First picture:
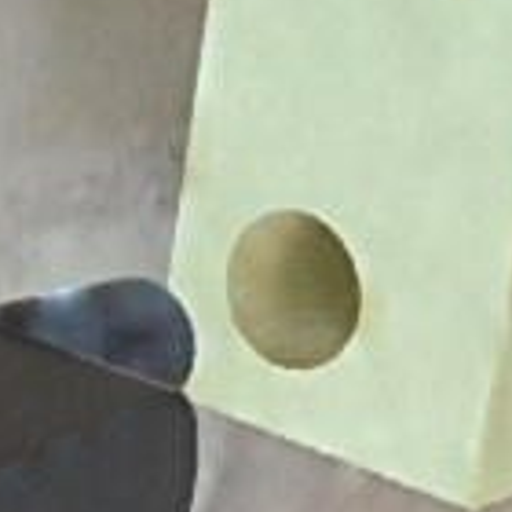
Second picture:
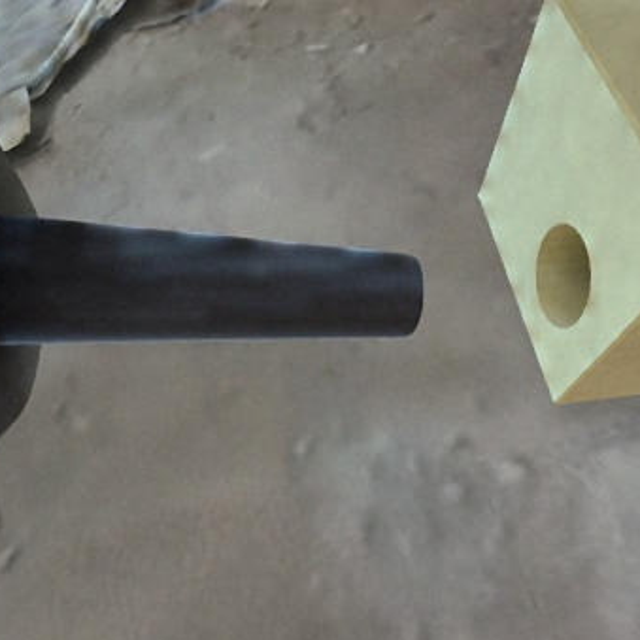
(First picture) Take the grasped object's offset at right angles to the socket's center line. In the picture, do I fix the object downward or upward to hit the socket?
Fix it upward in the picture.
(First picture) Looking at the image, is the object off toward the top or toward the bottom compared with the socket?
It's off toward the bottom of the image.
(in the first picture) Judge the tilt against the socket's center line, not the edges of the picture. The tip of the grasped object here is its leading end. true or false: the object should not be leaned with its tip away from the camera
true
